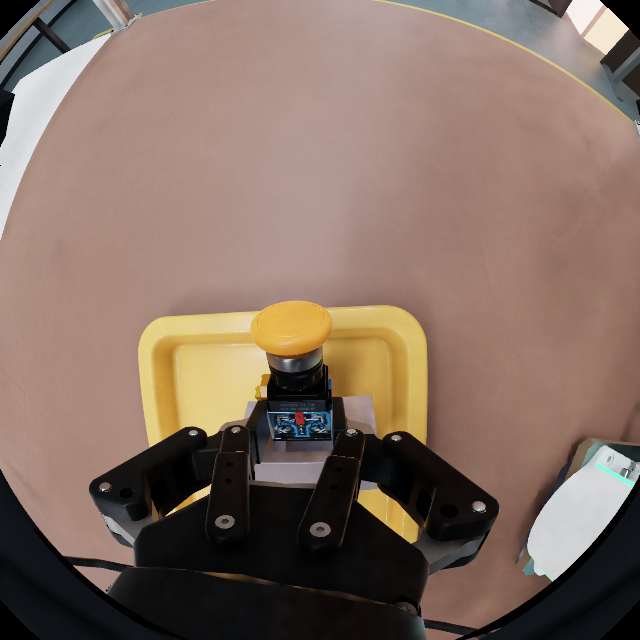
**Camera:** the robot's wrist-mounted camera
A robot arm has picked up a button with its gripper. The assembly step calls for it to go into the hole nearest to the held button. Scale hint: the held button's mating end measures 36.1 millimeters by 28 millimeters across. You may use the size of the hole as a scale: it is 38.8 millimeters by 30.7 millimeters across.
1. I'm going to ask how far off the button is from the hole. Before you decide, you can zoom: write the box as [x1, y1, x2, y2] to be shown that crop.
[150, 260, 380, 490]
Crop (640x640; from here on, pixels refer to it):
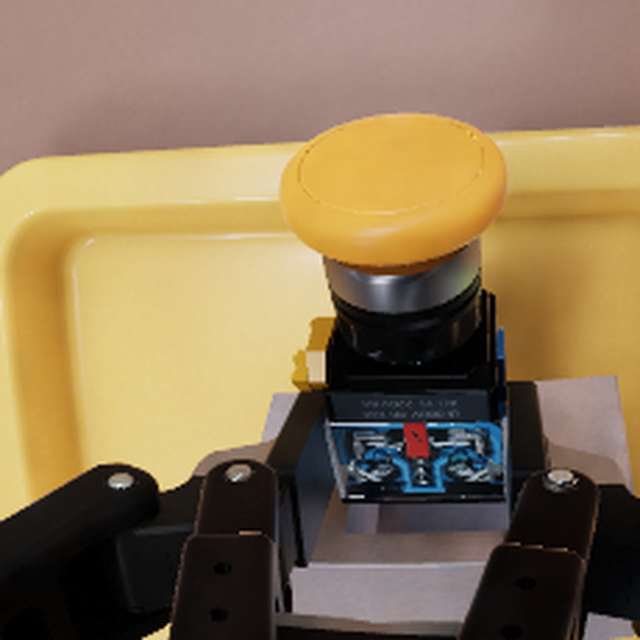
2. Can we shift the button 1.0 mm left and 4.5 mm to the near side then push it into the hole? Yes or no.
No. That move goes the wrong way. Swing the button's back end 4° left, pivoting on its leading end. Move the button 1.0 mm left and 4.5 mm to the far side. Then slide it straight in.
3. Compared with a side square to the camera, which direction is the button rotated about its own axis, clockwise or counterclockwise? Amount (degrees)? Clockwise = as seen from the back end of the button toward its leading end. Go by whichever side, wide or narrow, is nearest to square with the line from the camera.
9° clockwise
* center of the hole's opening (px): (430, 480)
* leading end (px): (428, 454)
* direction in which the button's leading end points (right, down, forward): [0.05, 0.85, 0.52]
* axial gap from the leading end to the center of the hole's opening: 15.8 mm
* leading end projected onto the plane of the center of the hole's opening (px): (438, 493)
